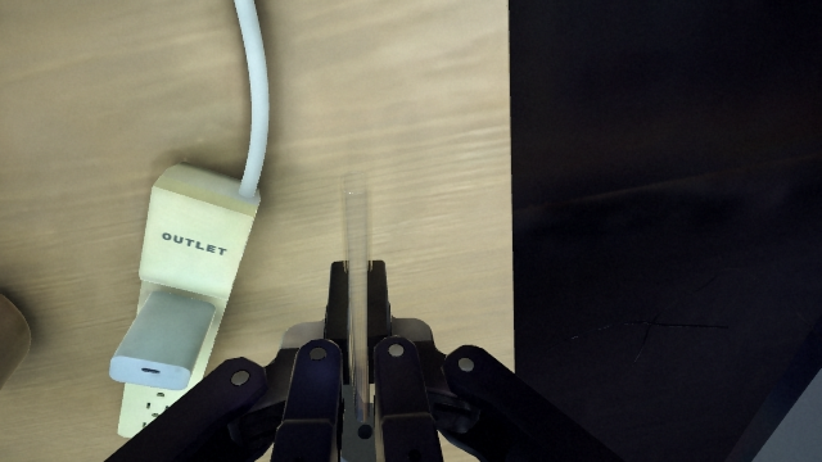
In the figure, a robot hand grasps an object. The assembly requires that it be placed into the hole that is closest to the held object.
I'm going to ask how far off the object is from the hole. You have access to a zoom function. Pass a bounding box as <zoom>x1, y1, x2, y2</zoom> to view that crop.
<zoom>280, 332, 410, 462</zoom>
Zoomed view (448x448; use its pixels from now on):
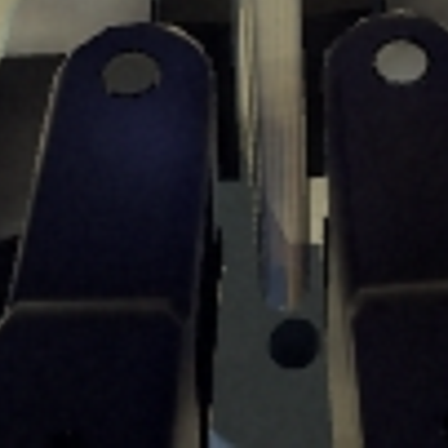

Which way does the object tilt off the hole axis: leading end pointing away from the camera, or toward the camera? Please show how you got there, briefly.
Leading end at (285, 286)
50 mm back along its center line: (282, 196)
If it were straight, that would be at (280, 127)
The difference has a component of 63.5 px toward the camera
At about 5.22 px/mm, that's 63.5 / 5.22 = 12.2 mm
Its back end leans asin(12.2 / 50) = 14° that way, so its leading end points away from the camera
Answer: Away

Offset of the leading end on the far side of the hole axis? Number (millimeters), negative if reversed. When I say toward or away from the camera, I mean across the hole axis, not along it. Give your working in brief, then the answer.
Leading end at (285, 286), hole at (294, 343)
Gap along the axis ≈ 28.4 mm
Pushed straight in, it lands at (286, 362)
Its miss has a component of 18.2 px toward the camera
Scale that way ≈ 4.82 px/mm
Offset = 18.2 / 4.82 = 3.8 mm
Answer: -3.8
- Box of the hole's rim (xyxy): [268, 318, 320, 369]
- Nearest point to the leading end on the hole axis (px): (293, 267)
